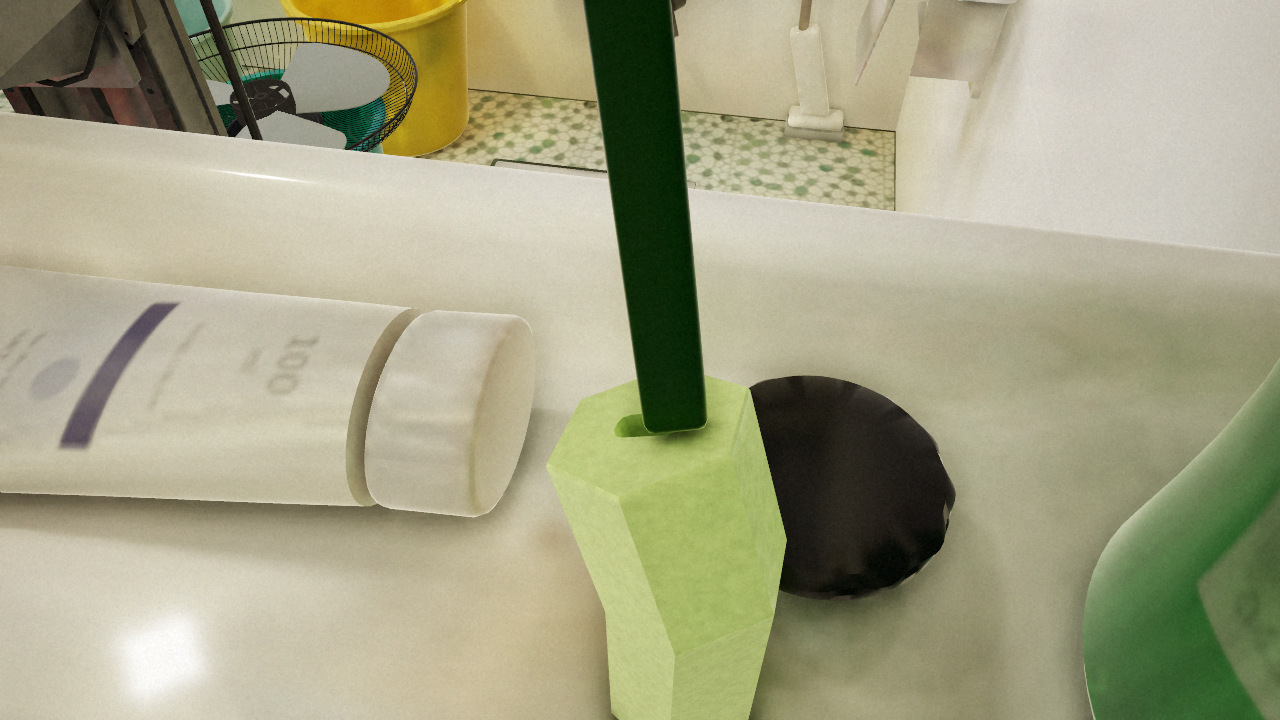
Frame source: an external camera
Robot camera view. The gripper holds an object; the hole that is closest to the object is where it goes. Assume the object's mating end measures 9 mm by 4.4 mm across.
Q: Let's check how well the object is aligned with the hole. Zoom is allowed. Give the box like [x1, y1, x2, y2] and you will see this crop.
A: [510, 200, 810, 500]
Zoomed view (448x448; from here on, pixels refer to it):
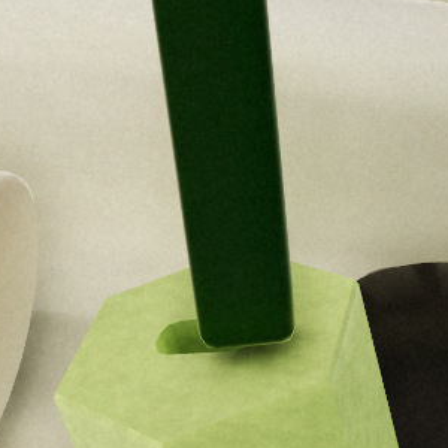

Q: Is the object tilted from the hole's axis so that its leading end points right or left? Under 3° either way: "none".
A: Left

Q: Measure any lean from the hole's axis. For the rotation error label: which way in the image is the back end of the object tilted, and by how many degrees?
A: Right, 8.0°

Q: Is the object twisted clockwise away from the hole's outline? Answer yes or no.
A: No

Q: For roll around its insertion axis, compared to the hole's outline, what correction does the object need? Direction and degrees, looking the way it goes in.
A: Clockwise 15.0°

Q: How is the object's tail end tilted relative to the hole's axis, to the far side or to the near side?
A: Near side

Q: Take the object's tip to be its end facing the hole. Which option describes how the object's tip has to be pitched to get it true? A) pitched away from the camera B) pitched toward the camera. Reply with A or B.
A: B

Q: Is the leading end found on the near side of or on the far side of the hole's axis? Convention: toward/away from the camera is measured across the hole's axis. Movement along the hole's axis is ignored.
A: Near side

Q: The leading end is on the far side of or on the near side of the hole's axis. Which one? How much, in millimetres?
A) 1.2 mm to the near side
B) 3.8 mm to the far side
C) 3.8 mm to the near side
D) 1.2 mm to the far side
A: C

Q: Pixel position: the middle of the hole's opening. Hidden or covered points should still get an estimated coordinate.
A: (206, 335)

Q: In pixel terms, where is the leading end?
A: (248, 337)

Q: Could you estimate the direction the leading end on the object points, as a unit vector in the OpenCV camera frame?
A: [0.11, 0.83, 0.55]

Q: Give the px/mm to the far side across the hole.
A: 5.7

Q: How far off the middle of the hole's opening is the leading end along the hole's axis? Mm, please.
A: 0.9 mm

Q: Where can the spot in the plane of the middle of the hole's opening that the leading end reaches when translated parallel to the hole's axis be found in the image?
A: (250, 344)

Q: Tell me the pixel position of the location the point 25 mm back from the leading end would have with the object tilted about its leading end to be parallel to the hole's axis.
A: (176, 99)

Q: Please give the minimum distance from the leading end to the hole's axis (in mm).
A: 5.3 mm

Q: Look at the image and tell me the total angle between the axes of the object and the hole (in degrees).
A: 9.3°
